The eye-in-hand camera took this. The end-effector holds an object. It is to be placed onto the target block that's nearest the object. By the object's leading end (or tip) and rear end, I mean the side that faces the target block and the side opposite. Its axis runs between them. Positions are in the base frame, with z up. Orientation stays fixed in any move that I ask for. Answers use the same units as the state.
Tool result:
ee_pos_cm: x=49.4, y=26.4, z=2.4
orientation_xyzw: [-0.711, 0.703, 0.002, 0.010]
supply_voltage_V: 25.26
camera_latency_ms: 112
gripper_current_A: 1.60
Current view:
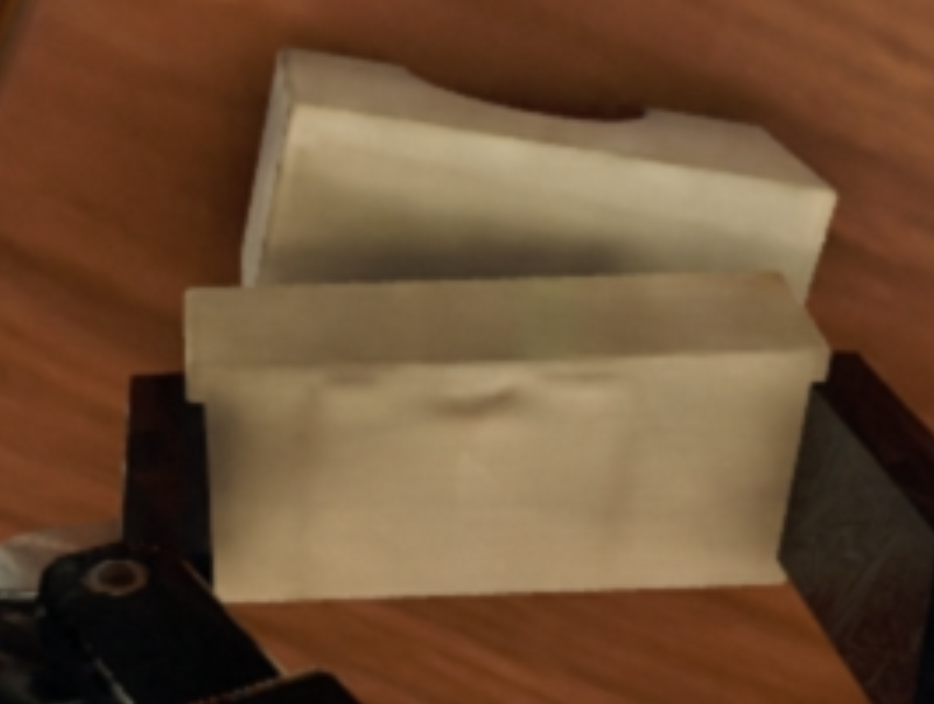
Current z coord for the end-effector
2.4 cm
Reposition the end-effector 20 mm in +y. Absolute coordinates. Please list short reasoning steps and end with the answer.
Now at x=49.4, y=26.4, z=2.4
Move by x=0.0, y=2.0, z=0.0
x: 49.4 + 0.0 = 49.4
y: 26.4 + 2.0 = 28.4
z: 2.4 + 0.0 = 2.4
Answer: x=49.4, y=28.4, z=2.4
